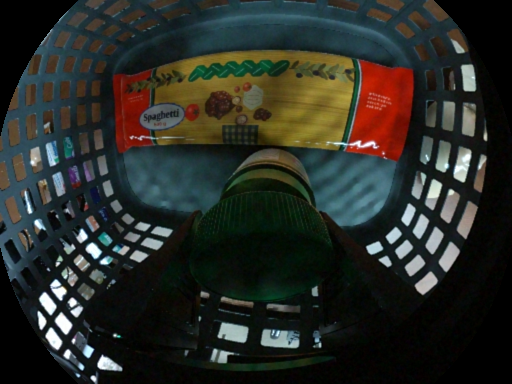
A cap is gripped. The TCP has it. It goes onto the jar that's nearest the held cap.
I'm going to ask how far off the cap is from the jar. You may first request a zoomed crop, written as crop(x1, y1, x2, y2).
crop(140, 120, 370, 350)
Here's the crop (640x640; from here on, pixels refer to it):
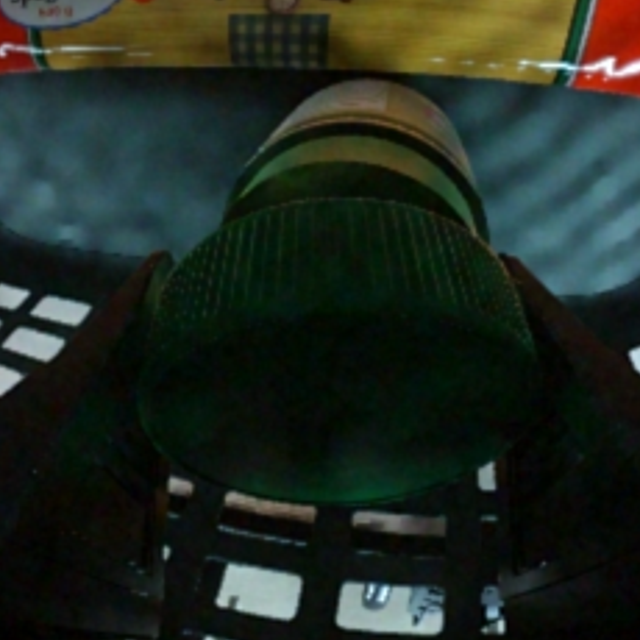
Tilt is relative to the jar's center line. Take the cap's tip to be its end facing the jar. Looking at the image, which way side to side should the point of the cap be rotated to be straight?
Right
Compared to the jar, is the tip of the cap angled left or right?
Left.
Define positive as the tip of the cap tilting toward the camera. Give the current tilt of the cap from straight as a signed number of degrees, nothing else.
11
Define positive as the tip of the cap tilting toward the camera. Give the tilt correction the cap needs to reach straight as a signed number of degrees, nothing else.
-11
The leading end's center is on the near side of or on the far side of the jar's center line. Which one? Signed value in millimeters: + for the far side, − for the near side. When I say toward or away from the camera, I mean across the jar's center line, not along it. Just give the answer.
0.7
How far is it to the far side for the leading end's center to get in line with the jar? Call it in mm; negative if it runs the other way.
-0.7
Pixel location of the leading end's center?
(337, 345)
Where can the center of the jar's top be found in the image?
(344, 296)
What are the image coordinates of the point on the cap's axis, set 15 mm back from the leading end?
(340, 414)
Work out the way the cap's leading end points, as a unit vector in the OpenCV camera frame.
[-0.02, -0.57, 0.82]
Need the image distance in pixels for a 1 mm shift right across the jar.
4.8
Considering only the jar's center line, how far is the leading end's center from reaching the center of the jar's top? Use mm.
15.2 mm
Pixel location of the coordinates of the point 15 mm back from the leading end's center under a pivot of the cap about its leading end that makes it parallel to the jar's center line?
(325, 402)
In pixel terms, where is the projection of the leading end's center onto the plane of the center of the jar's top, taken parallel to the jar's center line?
(346, 300)
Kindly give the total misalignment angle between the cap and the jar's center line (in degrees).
15
